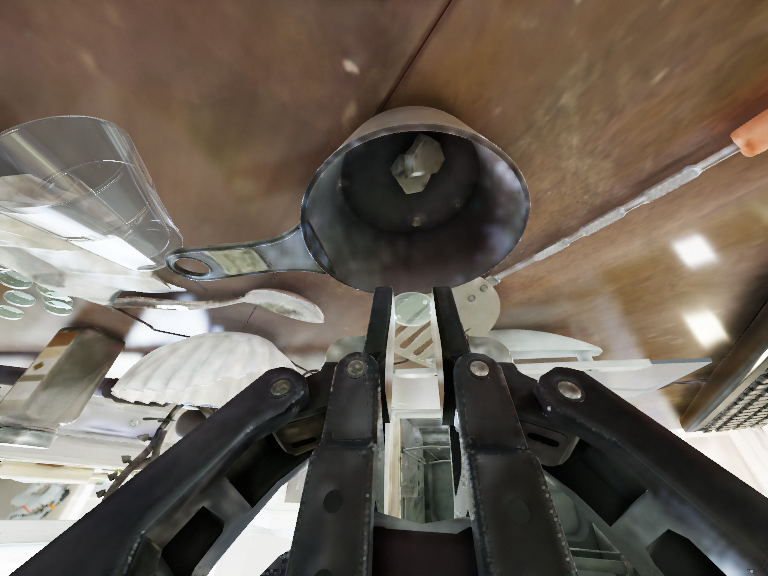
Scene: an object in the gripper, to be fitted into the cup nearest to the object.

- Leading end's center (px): (411, 302)
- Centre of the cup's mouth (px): (411, 238)
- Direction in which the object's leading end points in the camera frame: [0.04, -0.81, 0.58]
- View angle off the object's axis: 57.2°
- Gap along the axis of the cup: 20.5 mm
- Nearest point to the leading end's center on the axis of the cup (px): (411, 277)
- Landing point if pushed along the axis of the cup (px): (411, 264)
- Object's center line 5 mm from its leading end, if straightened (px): (411, 312)
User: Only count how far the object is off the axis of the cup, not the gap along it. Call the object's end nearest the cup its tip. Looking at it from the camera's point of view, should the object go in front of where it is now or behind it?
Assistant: front
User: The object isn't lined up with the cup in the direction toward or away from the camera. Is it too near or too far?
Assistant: Too far
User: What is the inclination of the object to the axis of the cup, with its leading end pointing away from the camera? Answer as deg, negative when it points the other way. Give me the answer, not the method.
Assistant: -1.0
